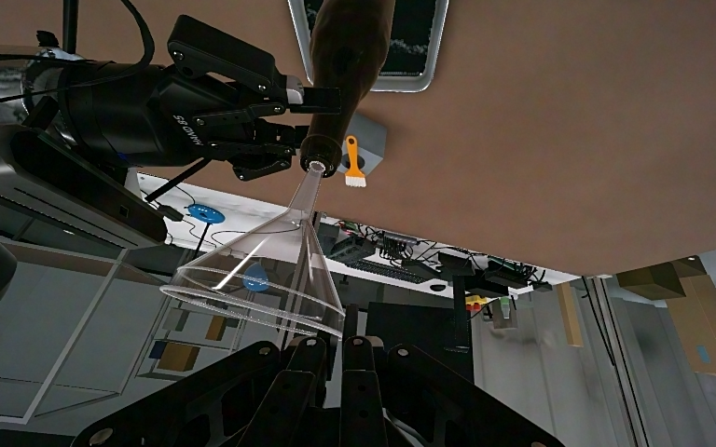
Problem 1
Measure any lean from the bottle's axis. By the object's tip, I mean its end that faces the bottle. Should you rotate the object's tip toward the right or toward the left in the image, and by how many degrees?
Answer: Toward the left, 5°

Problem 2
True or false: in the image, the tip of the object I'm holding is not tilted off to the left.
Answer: True

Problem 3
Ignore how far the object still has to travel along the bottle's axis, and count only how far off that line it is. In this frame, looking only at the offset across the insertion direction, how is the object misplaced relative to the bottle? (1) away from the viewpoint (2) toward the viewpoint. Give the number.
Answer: 2

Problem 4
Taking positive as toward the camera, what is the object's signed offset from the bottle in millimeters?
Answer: +3 mm

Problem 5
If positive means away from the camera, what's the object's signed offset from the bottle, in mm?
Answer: -3 mm
